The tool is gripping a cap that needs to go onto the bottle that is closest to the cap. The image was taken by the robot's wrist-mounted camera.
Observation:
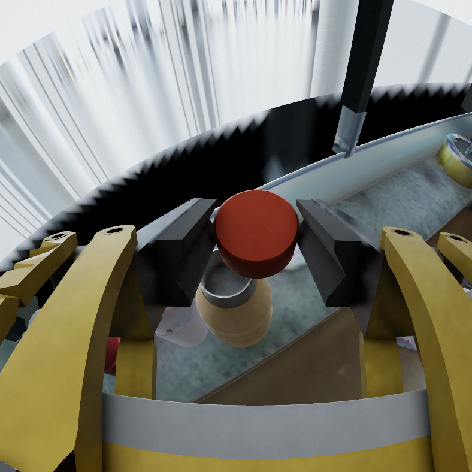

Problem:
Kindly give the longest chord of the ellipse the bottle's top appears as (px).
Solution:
58 px
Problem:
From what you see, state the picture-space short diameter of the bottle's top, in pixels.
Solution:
52 px
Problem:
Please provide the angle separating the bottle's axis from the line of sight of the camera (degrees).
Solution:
26°
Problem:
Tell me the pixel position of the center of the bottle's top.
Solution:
[225, 271]
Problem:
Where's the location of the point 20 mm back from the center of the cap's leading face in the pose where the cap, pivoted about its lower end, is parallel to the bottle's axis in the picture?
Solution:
[255, 219]
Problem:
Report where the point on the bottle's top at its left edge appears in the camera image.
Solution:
[196, 276]
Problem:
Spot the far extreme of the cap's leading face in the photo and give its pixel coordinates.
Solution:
[250, 210]
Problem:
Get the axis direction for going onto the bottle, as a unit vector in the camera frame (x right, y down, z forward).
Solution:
[0.03, 0.38, 0.92]
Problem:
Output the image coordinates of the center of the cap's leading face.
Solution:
[256, 242]
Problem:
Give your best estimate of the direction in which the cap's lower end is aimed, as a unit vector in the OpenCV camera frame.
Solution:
[0.02, 0.29, 0.96]
